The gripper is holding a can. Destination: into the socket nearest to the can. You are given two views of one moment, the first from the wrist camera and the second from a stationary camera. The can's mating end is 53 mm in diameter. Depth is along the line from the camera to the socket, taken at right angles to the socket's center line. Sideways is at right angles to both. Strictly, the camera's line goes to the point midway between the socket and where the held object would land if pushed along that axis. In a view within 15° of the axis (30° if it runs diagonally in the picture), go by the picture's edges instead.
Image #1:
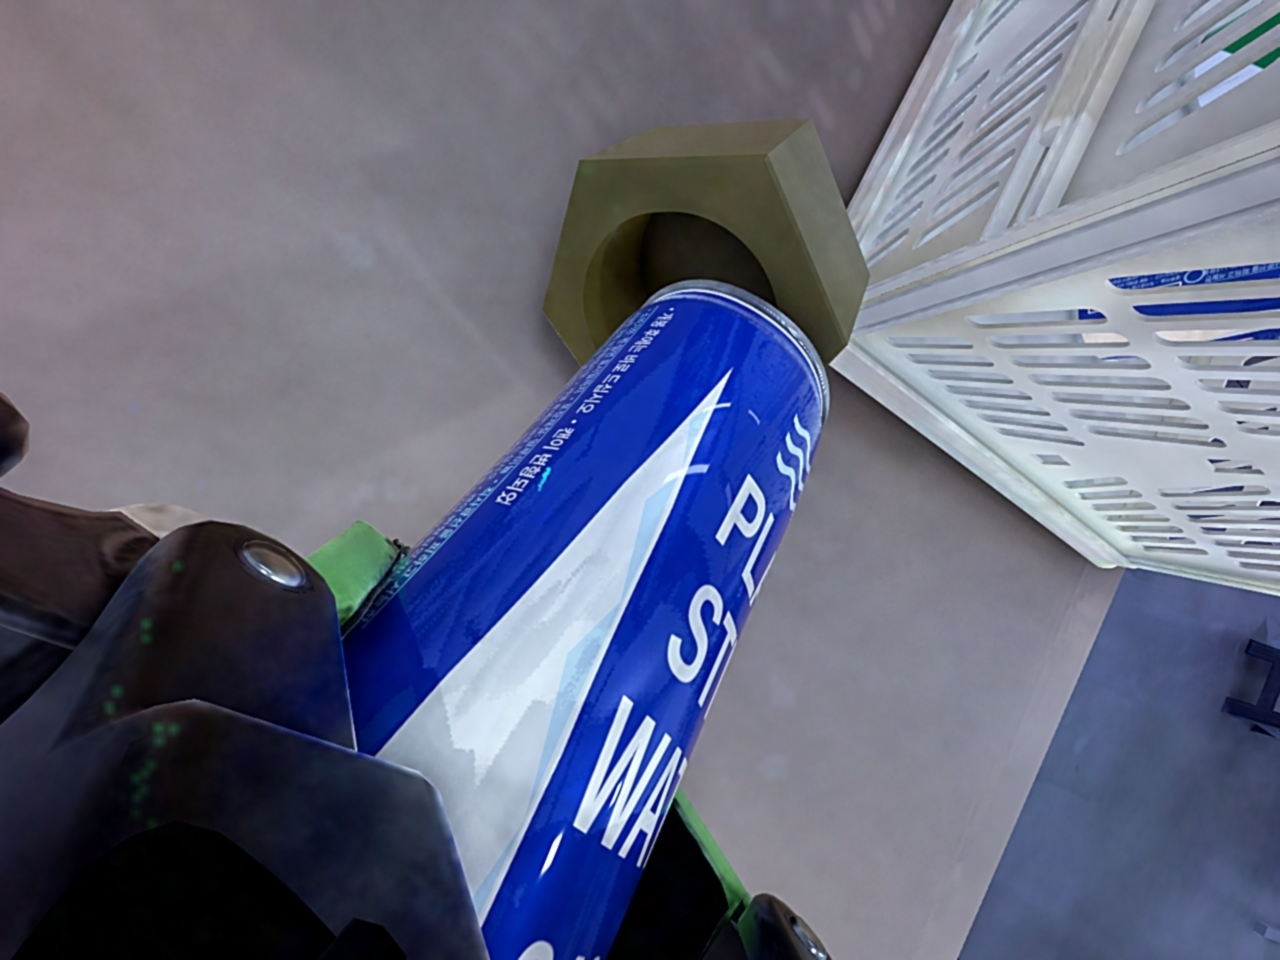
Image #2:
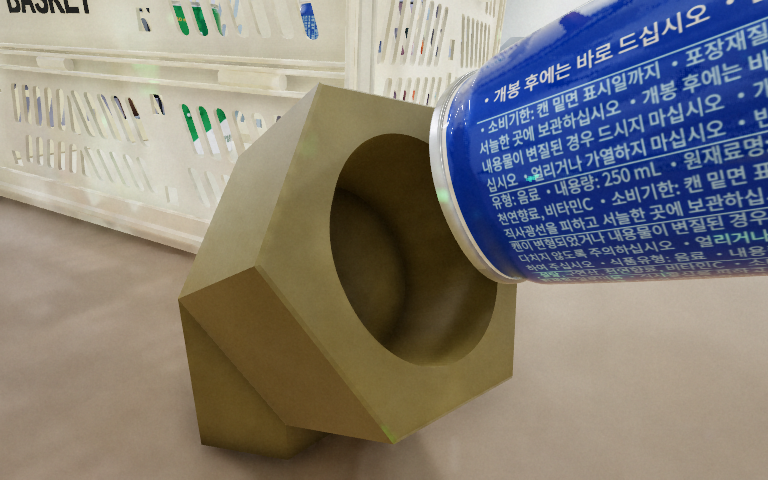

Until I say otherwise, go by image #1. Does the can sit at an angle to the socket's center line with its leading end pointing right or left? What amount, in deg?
0 deg

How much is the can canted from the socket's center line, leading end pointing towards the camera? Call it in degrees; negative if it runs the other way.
+7

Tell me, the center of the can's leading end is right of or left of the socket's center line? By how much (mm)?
17.8 mm right
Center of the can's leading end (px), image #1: [720, 383]
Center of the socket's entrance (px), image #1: [673, 326]
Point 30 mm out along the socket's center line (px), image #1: [622, 385]
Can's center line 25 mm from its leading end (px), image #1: [674, 452]
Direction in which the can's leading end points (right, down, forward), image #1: [0.48, -0.70, 0.54]
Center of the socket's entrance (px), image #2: [427, 244]
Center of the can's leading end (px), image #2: [497, 177]
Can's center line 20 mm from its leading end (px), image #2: [585, 154]
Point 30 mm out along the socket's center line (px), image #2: [546, 208]
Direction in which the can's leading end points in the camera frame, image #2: [-0.70, 0.13, 0.70]
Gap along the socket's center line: 13.7 mm
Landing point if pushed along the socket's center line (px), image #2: [452, 195]
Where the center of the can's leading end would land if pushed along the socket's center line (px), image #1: [737, 355]

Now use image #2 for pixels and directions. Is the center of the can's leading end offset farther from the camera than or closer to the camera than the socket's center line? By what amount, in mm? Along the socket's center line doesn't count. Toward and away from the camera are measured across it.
15.9 mm farther

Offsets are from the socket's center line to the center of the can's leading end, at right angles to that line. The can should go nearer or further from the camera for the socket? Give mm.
Nearer, 15.9 mm.

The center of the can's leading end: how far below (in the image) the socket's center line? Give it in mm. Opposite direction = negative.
-9.3

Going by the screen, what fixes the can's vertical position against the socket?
Bring it lower
